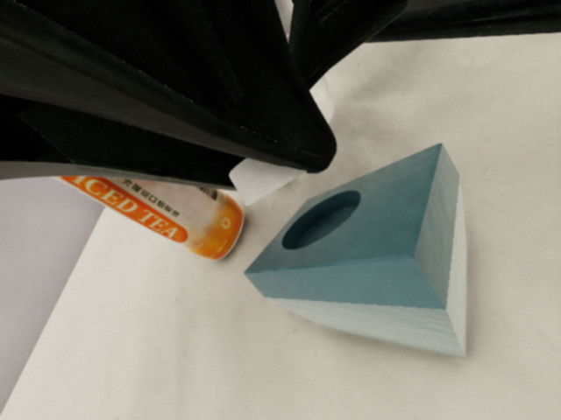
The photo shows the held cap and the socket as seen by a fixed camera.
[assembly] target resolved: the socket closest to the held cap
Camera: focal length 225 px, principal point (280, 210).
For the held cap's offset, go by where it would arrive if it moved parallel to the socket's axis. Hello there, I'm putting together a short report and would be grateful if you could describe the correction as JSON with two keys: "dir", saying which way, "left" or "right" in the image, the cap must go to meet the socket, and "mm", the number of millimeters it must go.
{"dir": "right", "mm": 3.1}
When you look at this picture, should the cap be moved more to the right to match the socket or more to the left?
right
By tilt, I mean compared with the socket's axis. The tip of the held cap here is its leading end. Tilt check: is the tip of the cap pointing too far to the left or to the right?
left
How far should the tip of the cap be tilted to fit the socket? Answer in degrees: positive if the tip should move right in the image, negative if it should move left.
+5.4°
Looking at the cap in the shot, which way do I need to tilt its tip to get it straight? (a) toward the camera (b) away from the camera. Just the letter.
b
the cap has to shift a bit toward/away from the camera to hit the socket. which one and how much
away, 2.3 mm
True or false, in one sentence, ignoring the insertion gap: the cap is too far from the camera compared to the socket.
False, it is not too far from the camera.
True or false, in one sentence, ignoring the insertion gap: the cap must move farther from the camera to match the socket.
True, it must move farther from the camera.
